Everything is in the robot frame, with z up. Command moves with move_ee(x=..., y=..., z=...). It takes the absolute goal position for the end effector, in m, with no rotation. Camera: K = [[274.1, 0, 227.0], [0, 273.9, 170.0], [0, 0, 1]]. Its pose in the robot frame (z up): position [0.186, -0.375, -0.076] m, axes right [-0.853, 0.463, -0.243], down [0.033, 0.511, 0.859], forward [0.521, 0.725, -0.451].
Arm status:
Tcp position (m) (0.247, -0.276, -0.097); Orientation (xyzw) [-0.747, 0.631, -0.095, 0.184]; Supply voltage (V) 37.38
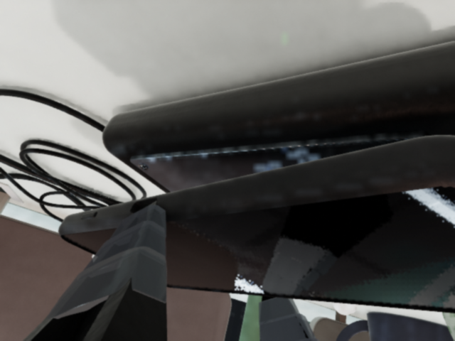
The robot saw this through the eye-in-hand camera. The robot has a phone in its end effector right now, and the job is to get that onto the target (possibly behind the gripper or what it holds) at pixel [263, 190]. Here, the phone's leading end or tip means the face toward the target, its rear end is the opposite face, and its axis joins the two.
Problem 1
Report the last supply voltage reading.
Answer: 37.38 V
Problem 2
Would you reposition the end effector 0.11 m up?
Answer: move_ee(x=0.247, y=-0.276, z=0.013)
